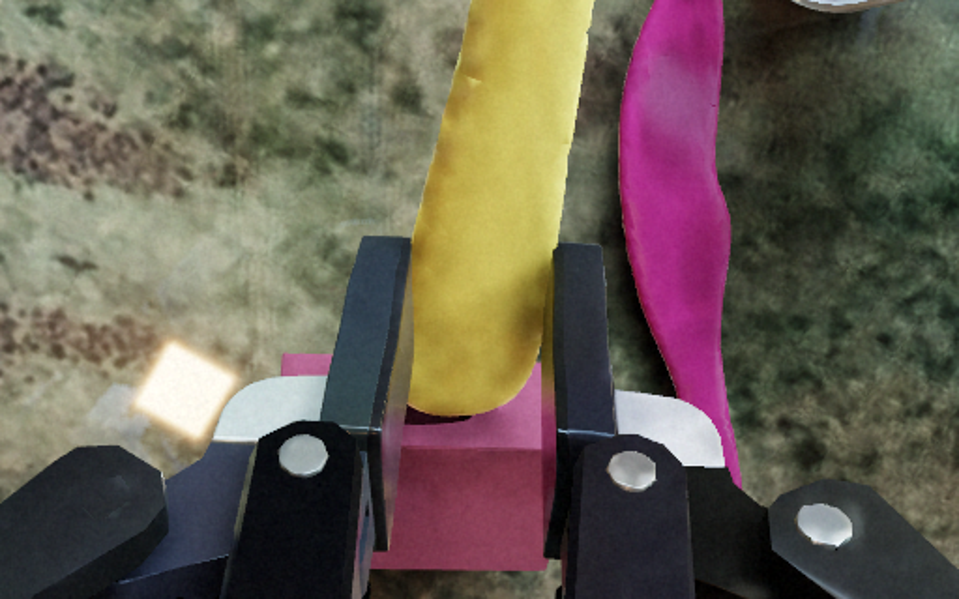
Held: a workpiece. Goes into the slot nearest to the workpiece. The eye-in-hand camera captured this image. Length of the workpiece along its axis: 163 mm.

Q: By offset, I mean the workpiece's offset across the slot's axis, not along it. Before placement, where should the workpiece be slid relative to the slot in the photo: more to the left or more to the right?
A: It should be slid more to the left.
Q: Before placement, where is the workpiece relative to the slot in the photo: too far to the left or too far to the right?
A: It's too far to the right.
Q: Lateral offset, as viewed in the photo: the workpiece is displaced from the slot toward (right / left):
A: Right
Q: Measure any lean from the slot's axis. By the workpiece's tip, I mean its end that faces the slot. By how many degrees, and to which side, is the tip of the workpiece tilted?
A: 2° to the right
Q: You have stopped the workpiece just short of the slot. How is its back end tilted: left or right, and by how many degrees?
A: Left, 2°
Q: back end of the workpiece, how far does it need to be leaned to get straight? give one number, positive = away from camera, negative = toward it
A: +8°
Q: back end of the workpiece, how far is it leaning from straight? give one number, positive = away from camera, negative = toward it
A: -8°
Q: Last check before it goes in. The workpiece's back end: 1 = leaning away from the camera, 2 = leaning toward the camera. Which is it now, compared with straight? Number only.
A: 2
